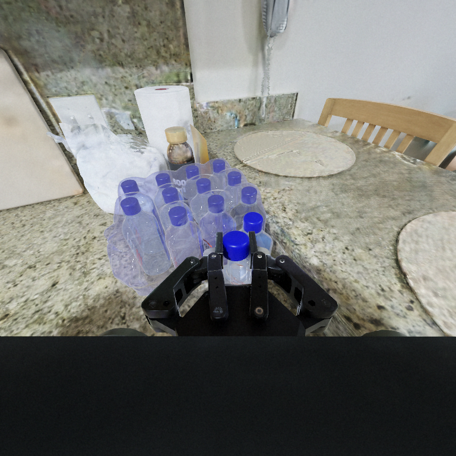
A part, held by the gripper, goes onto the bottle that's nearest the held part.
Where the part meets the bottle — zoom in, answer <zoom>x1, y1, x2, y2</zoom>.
<zoom>180, 190, 280, 290</zoom>
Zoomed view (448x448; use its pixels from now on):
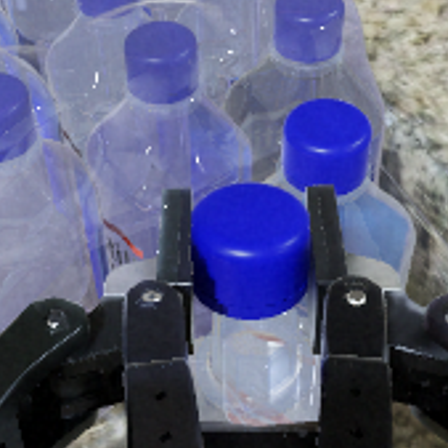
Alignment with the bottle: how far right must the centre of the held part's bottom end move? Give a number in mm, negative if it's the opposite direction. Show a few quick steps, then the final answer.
Leading end at [249, 278], bottle at [255, 322]
Gap along the axis ≈ 17.9 mm
Pushed straight on, it lands at [248, 322]
Its miss has a component of 6.7 px left
Scale that way ≈ 3.83 px/mm
Offset = 6.7 / 3.83 = 1.7 mm
Final answer: 1.7
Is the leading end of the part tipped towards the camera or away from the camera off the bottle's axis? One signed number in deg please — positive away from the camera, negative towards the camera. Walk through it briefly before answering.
If it were straight, the part would be seen about 39° from end-on
It's seen about 48° from end-on
Its top leans 48 - 39 = 9° away from the camera, so its leading end points towards the camera
Final answer: -9
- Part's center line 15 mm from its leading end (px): [249, 230]
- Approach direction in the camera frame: [0.02, 0.73, 0.69]
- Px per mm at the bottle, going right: 3.8
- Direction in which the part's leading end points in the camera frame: [0.01, 0.82, 0.57]
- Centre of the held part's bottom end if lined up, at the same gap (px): [256, 279]
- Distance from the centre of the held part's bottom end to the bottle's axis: 1.8 mm
